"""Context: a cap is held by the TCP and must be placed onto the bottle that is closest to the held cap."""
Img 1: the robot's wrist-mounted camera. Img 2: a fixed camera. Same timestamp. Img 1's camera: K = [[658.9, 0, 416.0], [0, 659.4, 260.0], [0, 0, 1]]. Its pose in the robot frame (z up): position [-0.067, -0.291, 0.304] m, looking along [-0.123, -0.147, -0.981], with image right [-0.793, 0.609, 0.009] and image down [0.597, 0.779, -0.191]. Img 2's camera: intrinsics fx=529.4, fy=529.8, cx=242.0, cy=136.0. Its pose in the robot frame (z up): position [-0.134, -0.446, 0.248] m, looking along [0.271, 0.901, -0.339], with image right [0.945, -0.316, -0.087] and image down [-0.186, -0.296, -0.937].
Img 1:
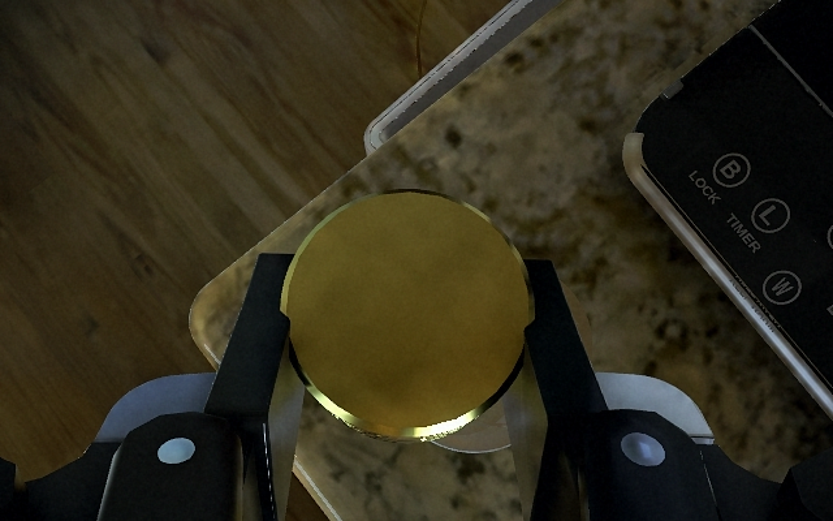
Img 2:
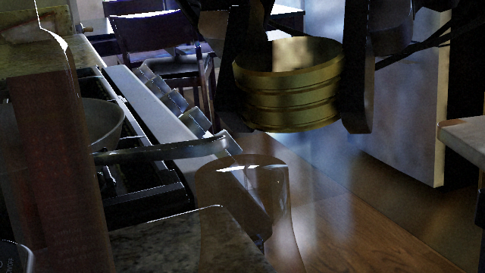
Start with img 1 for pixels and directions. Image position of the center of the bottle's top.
(510, 342)

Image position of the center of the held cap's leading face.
(406, 332)

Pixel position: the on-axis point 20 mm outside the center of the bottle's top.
(528, 334)

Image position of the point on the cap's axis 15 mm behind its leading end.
(408, 309)

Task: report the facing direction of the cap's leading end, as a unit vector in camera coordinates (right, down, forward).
[-0.03, 0.31, 0.95]

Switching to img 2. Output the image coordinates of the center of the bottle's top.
(241, 171)

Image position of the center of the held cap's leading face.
(294, 109)

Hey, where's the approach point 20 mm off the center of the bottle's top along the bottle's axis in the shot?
(236, 116)

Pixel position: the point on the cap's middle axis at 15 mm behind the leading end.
(289, 63)

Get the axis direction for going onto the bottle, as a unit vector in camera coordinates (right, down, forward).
[0.09, 0.94, 0.34]

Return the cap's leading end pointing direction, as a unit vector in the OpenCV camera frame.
[0.15, 0.89, 0.44]

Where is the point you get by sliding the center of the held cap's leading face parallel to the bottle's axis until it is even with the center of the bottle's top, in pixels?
(298, 175)

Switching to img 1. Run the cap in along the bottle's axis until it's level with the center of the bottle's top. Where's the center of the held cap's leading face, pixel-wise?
(407, 342)

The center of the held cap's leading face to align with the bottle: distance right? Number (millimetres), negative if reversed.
20.0

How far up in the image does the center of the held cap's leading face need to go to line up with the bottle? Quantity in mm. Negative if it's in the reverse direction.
-0.1

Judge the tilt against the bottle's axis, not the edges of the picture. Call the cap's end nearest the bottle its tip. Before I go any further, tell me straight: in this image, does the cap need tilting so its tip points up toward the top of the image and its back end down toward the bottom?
Yes

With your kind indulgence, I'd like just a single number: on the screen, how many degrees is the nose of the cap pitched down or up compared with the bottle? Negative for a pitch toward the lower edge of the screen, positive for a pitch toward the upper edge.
-7°

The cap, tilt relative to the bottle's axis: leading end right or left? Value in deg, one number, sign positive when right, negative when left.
-1

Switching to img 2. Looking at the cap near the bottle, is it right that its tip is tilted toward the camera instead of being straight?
No
